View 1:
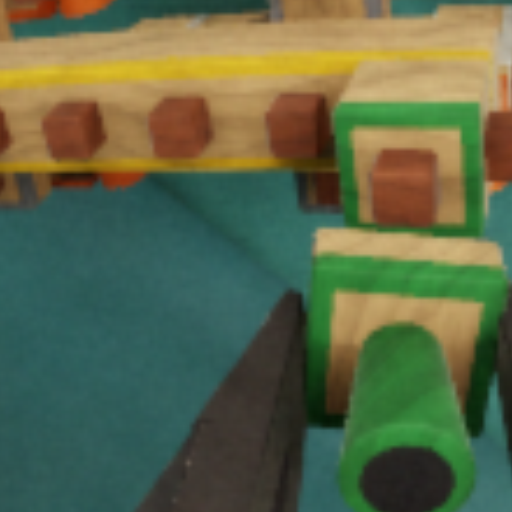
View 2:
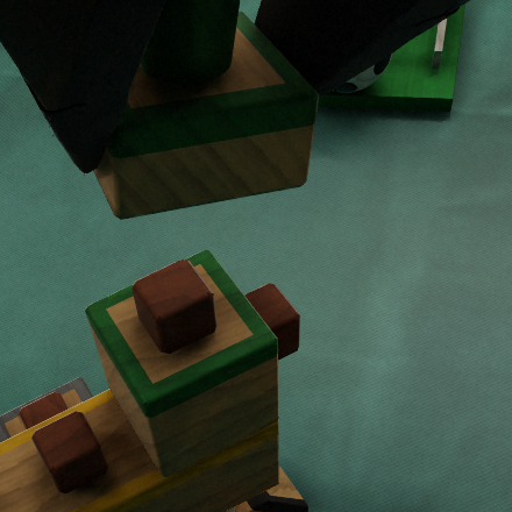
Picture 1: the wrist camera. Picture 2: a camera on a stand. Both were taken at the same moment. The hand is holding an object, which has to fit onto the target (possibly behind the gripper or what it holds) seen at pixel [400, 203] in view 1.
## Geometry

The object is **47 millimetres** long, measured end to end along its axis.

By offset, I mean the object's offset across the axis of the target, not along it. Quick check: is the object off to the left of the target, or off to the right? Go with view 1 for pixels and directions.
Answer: It's off to the right.

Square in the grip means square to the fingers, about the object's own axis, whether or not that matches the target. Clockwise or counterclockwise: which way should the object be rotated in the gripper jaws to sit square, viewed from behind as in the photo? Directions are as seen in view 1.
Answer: Counterclockwise

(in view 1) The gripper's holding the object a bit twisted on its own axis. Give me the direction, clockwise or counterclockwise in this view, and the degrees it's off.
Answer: Clockwise, 9°

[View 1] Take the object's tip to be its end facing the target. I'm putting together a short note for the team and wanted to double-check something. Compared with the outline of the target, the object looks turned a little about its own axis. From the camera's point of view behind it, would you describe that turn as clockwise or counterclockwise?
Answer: Clockwise

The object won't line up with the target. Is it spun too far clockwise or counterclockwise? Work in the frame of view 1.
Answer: It's spun 10° too far clockwise.

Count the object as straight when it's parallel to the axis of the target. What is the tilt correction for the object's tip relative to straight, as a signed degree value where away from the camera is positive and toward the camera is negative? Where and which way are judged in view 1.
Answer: -10°

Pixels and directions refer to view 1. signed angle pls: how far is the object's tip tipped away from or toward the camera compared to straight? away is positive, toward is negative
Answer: +10°

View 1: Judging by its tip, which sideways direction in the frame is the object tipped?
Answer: Left

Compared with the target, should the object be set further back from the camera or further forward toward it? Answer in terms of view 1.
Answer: Further forward

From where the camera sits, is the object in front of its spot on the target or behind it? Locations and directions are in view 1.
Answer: behind
